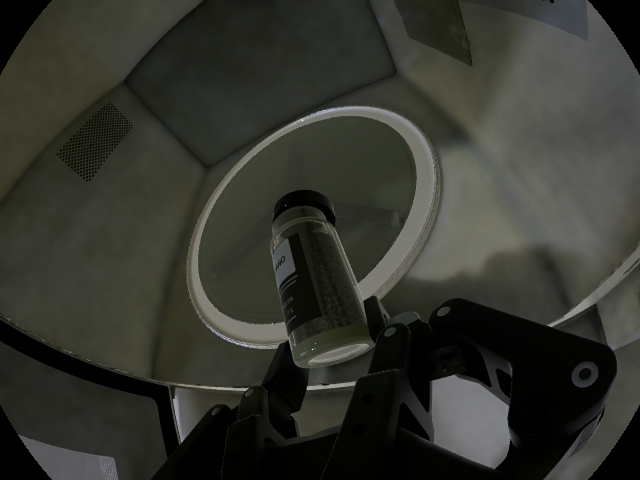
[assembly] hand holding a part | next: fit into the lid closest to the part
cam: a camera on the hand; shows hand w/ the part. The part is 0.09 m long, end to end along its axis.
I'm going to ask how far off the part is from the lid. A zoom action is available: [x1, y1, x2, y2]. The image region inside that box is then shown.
[170, 170, 400, 400]
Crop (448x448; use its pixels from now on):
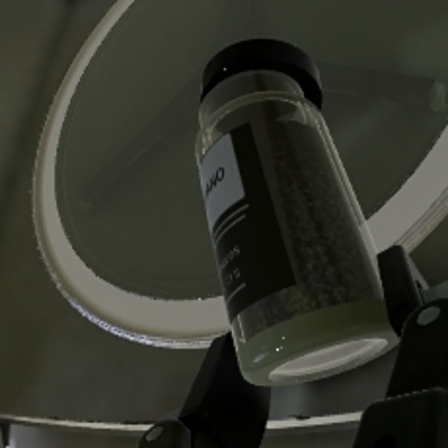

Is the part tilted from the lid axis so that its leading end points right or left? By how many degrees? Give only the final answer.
10.8 deg left

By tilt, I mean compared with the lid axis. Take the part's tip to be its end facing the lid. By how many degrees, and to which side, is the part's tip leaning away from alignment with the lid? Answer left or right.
10.8 degrees, left

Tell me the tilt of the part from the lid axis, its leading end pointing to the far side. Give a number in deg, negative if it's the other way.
2.1

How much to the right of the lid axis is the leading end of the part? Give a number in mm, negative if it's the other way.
-3.5

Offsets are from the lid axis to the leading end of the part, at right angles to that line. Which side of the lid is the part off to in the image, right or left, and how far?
Left, 3.5 mm

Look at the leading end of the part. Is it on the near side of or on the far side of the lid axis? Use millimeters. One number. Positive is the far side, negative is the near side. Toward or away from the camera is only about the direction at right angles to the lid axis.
-3.5
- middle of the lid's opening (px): [261, 105]
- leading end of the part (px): [252, 110]
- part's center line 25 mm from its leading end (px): [268, 165]
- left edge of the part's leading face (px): [199, 119]
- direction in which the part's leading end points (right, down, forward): [-0.26, -0.73, 0.63]
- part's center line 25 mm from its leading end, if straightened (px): [253, 169]
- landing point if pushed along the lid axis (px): [251, 98]
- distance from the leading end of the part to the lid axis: 4.9 mm
